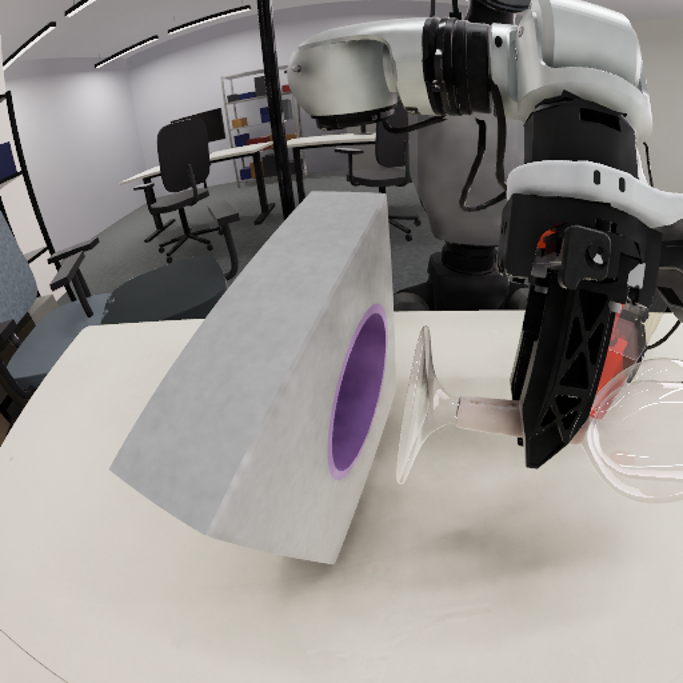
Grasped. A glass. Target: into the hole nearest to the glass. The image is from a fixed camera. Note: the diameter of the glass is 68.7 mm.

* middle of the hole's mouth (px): (363, 393)
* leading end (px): (413, 404)
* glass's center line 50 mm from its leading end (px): (525, 419)
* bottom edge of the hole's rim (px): (344, 470)
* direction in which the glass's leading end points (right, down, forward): [-0.94, -0.12, 0.31]
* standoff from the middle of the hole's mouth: 22.7 mm
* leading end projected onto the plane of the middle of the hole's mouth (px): (363, 393)

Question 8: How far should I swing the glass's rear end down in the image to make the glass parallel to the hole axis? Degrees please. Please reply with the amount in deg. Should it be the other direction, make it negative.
4

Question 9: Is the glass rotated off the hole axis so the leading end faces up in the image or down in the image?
down

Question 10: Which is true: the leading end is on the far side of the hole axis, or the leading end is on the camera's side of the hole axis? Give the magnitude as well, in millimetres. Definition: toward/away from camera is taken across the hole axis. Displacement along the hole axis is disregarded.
Unclear from this view: probably between 6.0 mm to the camera's side and 5.0 mm to the far side. A closer look or another angle would help.
